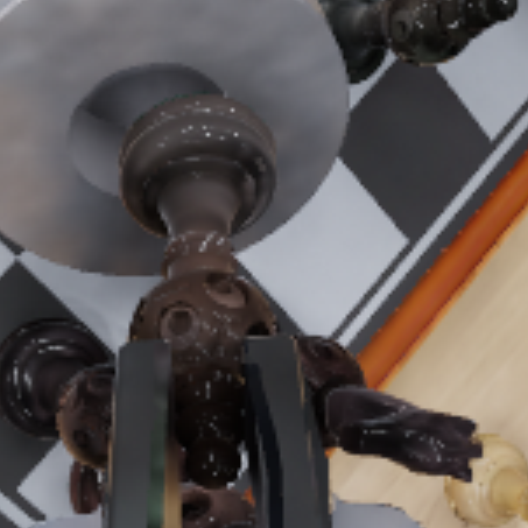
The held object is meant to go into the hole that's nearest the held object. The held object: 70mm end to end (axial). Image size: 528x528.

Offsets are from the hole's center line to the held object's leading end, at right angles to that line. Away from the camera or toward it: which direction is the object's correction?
Toward the camera.
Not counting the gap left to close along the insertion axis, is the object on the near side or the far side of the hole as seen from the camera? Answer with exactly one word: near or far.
far
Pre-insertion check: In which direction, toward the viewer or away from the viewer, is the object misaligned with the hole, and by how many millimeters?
Away from the viewer, 2.7 mm
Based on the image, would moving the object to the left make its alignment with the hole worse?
No
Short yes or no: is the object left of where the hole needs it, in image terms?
No
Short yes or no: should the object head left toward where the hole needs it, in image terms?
Yes
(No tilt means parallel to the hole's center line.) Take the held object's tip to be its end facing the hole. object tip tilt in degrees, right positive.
6
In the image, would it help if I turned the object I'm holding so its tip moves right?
No
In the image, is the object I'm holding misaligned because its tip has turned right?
Yes
